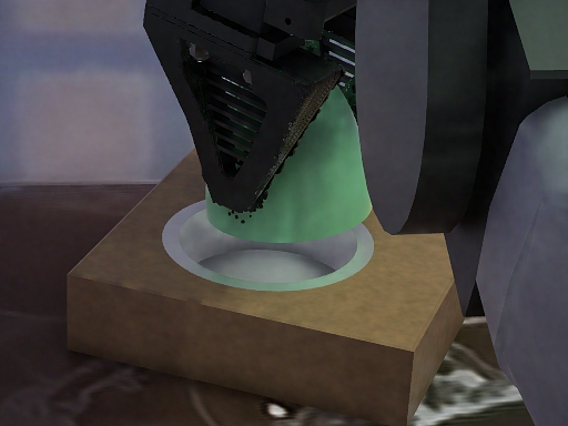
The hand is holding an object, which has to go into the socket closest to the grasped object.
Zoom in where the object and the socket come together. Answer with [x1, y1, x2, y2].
[130, 70, 460, 400]
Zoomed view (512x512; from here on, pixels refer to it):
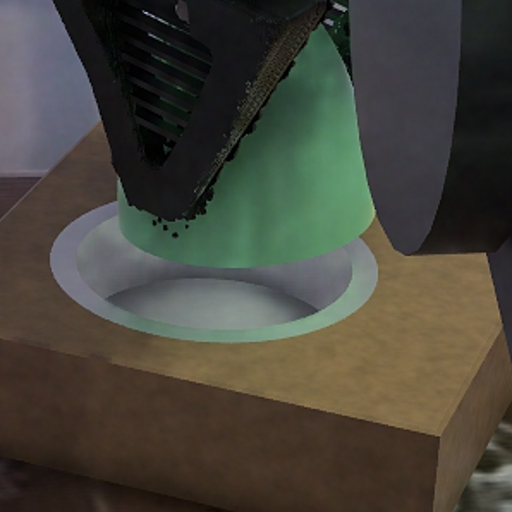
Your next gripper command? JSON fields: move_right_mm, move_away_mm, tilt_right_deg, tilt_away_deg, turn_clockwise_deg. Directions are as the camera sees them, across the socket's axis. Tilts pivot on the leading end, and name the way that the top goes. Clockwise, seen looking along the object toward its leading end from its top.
{"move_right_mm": -6.9, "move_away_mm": -4.6, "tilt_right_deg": 6, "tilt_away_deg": -2, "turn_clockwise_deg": 0}
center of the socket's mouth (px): [214, 262]
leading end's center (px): [246, 213]
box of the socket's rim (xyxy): [76, 201, 352, 329]
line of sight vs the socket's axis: 63°
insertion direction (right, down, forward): [-0.05, 0.89, 0.45]
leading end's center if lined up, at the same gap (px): [216, 220]
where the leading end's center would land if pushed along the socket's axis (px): [244, 255]
